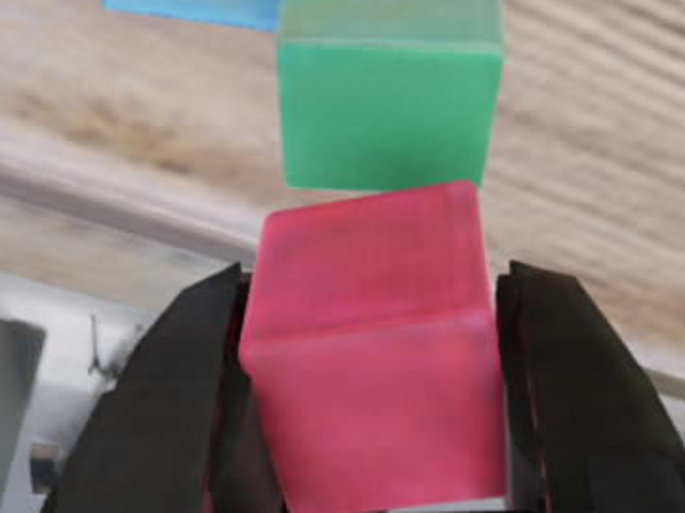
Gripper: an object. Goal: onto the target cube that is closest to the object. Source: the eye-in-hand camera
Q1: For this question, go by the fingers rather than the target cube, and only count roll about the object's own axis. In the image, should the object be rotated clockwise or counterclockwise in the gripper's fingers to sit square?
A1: clockwise
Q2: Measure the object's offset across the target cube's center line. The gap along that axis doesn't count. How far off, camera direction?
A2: 18.1 mm too far from the camera.
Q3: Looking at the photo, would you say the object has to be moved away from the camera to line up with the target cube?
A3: No
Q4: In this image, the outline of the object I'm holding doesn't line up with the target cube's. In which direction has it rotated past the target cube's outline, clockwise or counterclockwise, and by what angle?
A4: Counterclockwise, 12°.
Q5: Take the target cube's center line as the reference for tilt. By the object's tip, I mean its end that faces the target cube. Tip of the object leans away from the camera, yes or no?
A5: Yes
